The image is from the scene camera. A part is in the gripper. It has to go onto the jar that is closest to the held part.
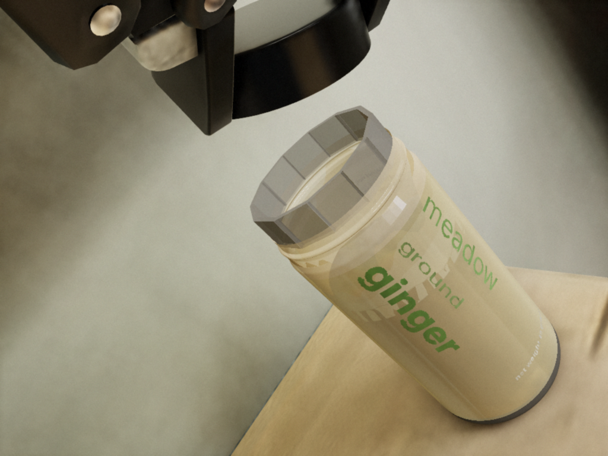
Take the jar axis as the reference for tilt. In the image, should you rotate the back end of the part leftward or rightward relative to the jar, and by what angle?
Leftward, 19°

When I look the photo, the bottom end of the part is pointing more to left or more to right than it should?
left

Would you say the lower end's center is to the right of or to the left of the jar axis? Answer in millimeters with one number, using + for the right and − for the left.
10.7

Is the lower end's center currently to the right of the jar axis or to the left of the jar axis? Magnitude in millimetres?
Right, 10.7 mm

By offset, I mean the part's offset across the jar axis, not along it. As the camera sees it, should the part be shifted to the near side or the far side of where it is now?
the near side

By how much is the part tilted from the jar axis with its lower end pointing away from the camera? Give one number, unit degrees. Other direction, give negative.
9

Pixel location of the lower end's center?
(280, 72)

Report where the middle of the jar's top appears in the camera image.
(307, 162)

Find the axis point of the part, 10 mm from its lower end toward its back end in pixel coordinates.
(266, 35)

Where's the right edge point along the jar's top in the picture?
(367, 107)

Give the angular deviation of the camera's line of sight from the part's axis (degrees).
72°

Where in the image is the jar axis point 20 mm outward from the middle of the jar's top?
(256, 107)

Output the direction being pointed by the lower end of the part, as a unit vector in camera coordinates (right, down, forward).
[0.33, 0.76, 0.56]

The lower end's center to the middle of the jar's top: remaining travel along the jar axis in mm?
20.8 mm

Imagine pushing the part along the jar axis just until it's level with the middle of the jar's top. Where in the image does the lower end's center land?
(330, 129)
